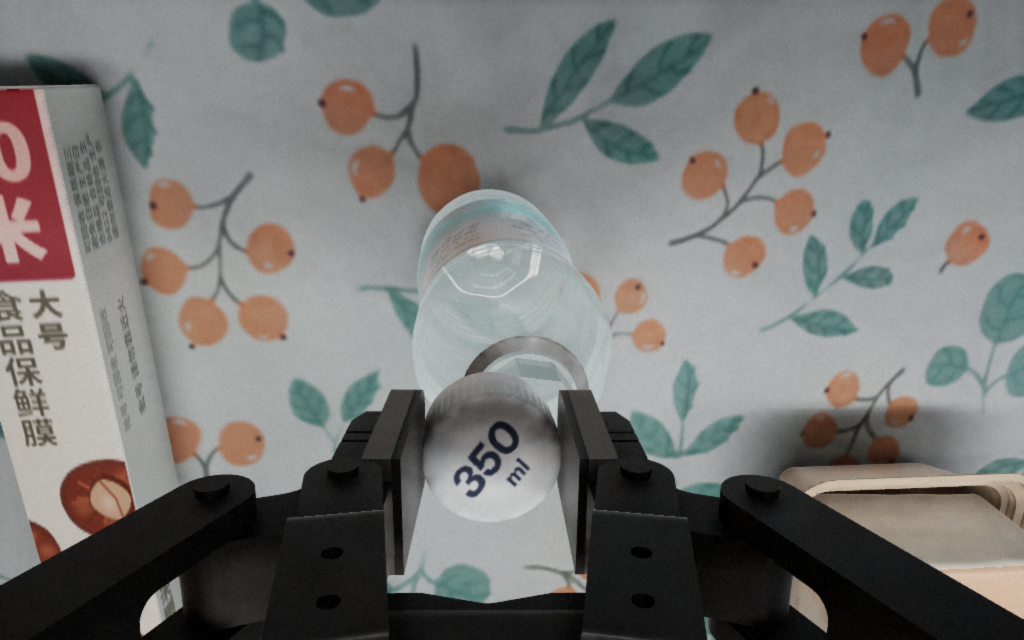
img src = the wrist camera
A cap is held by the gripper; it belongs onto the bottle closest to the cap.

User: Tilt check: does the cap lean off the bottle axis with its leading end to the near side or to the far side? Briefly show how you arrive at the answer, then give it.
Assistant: Leading end at [489, 433]
10 mm back along its center line: [491, 452]
If it were straight, that would be at [491, 455]
The difference has a component of 3.5 px to the near side
At about 4.11 px/mm, that's 3.5 / 4.11 = 0.9 mm
Its tail end leans asin(0.9 / 10) = 5° that way, so its leading end points to the far side
=> Far side
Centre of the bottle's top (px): [531, 424]
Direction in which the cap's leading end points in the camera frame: [-0.09, -0.25, 0.96]
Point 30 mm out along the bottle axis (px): [549, 497]
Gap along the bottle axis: 1.8 mm
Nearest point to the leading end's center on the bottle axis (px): [532, 428]
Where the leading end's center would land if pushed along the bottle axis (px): [488, 429]
